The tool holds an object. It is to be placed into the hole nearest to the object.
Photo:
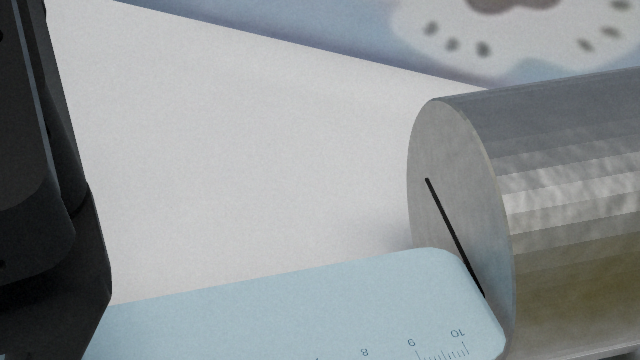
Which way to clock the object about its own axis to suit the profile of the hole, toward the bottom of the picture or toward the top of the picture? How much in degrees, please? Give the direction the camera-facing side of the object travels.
10° down
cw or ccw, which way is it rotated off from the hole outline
ccw
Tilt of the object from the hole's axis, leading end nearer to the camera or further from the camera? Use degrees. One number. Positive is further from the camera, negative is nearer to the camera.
-1
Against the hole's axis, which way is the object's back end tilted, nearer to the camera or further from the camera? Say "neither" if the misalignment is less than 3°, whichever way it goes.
neither
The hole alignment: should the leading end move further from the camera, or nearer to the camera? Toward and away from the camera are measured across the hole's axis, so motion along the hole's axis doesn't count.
further
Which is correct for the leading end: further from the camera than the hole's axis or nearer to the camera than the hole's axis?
nearer
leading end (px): (483, 294)
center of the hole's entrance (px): (454, 237)
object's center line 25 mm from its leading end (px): (371, 316)
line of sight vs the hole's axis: 70°
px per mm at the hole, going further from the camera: 1.5
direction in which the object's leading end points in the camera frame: [0.96, -0.17, 0.23]
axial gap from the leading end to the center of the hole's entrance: 1.2 mm
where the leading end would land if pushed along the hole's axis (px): (488, 293)
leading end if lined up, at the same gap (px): (449, 238)
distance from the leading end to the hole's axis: 19.3 mm
